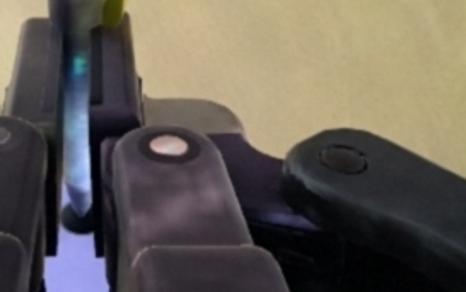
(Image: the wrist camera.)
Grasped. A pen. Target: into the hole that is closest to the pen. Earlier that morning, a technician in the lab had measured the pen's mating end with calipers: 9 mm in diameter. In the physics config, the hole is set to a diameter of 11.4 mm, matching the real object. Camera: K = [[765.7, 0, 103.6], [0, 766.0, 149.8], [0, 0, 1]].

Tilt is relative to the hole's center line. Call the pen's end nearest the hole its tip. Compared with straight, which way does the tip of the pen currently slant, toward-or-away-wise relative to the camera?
Away from the camera
